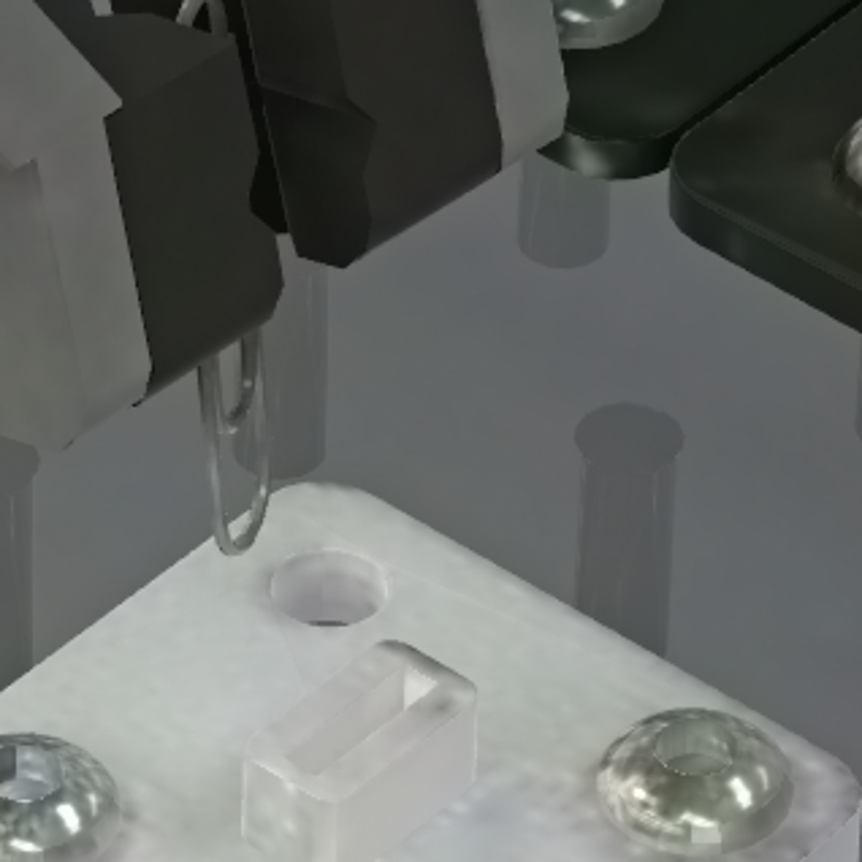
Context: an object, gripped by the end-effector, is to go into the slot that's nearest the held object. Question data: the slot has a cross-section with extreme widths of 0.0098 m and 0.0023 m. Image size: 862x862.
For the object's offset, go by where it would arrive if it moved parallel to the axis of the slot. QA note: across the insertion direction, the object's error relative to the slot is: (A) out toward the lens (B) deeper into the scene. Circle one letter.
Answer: B
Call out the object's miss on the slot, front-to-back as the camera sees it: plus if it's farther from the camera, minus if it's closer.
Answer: +6.7 mm
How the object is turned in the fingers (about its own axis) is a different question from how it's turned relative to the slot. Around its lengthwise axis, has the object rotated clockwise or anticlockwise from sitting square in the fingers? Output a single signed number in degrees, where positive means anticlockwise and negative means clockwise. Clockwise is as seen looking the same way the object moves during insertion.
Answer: 25
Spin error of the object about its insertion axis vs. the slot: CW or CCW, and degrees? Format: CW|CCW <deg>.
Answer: CCW 21
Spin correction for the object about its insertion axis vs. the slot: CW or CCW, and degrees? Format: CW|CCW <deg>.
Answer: CW 21
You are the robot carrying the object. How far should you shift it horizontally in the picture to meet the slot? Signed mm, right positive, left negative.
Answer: +6.1 mm
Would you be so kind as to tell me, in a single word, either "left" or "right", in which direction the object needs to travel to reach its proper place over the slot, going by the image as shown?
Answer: right
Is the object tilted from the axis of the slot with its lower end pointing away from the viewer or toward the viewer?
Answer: toward
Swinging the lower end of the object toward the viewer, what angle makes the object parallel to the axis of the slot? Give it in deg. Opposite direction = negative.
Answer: -5
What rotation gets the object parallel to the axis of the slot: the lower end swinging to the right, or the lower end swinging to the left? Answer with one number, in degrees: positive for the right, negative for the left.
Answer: -5
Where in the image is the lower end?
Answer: [247, 545]
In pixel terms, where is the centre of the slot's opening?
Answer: [361, 718]
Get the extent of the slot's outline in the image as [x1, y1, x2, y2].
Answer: [283, 662, 438, 774]
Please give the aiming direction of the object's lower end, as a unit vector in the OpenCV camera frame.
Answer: [0.09, 0.79, 0.60]
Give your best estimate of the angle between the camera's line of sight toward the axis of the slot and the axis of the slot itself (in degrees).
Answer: 48°
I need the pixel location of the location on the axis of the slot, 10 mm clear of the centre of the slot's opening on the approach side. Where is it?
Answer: [365, 573]
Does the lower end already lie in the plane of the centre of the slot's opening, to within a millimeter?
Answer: no
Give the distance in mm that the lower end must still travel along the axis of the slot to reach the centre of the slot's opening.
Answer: 5.9 mm
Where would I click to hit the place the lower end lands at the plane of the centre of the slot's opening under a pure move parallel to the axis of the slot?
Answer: [246, 630]
